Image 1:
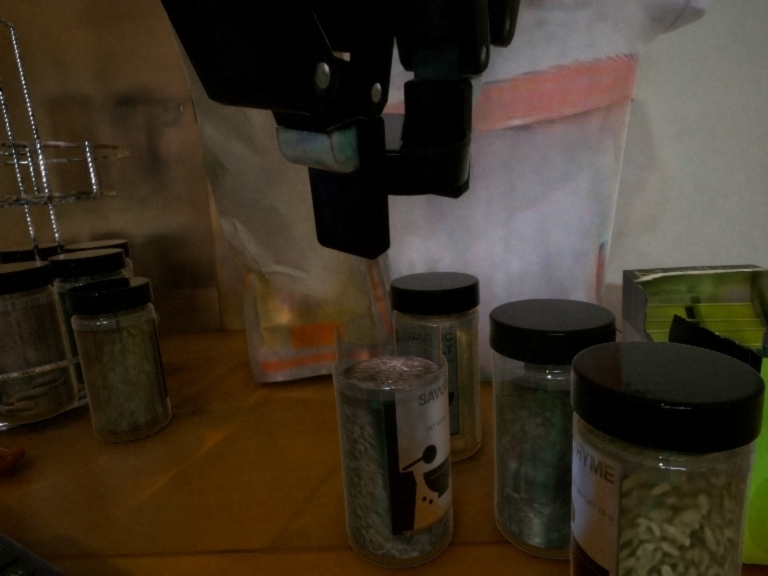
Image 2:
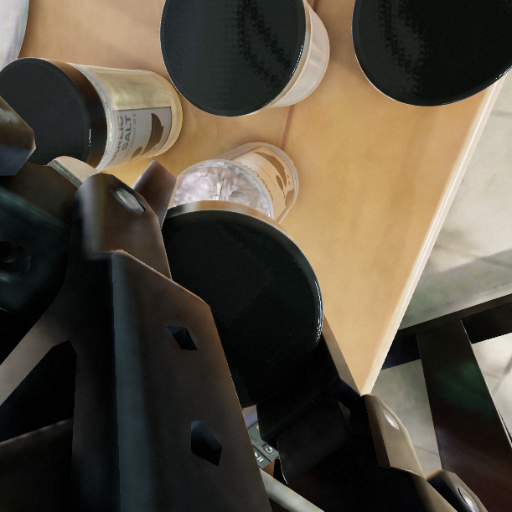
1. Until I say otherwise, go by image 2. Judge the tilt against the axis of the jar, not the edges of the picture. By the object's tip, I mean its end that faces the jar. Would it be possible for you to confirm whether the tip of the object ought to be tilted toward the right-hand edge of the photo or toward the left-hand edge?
It ought to be tilted toward the right-hand edge.
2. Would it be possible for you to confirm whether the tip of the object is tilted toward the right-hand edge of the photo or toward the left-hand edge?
It is tilted toward the left-hand edge.
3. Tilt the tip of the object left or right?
Right
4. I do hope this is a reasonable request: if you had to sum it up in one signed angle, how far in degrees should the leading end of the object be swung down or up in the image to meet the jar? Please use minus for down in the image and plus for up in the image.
+3°
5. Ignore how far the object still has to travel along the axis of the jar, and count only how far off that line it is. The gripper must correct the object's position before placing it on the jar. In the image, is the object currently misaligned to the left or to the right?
To the right
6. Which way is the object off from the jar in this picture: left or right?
right
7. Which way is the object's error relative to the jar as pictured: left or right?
Right
